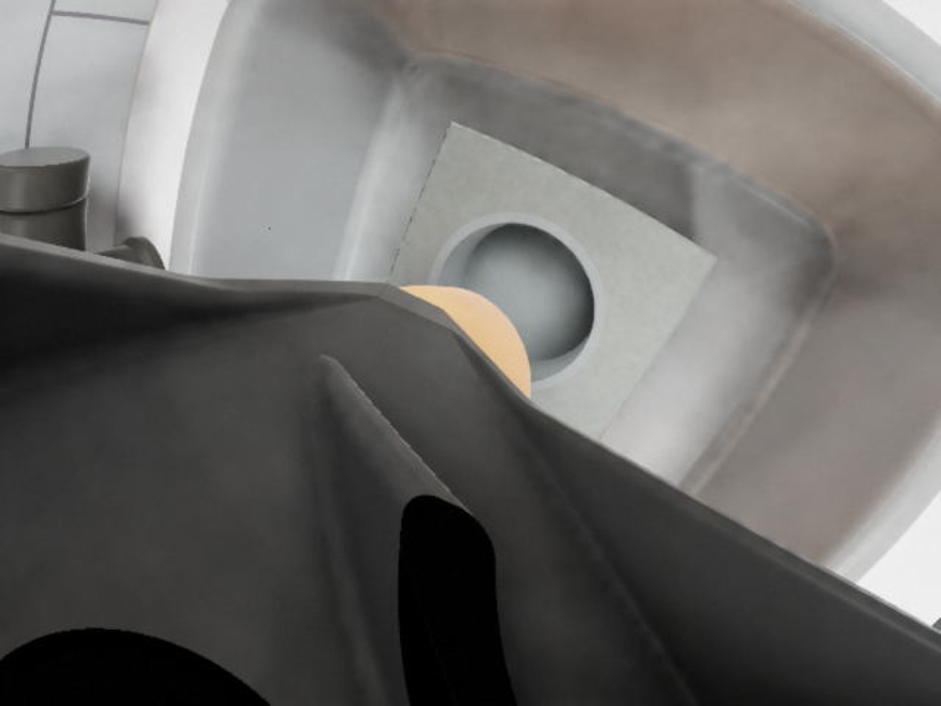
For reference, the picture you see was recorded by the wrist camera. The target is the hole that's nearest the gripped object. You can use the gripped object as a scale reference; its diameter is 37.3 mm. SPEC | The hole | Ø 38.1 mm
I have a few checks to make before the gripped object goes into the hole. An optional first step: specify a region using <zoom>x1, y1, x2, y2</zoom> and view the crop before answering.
<zoom>280, 100, 690, 510</zoom>
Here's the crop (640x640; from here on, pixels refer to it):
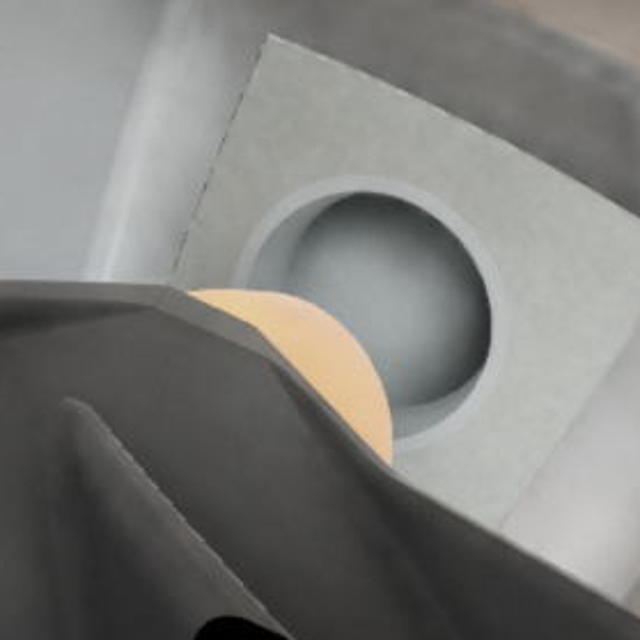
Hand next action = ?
Tilt the gripped object's back end 4.4 deg to the right and 10.9 deg toward the bottom of the picture, pivoting on its leading end. Move the gripped object 8.2 mm to the right and 11.9 mm toward the top of the picture. Then push it straight in.
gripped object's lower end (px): [262, 431]
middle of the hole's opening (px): [361, 321]
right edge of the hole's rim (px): [491, 335]
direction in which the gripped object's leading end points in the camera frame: [0.43, -0.11, 0.89]
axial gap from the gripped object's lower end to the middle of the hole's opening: 17.5 mm
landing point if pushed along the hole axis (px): [308, 392]
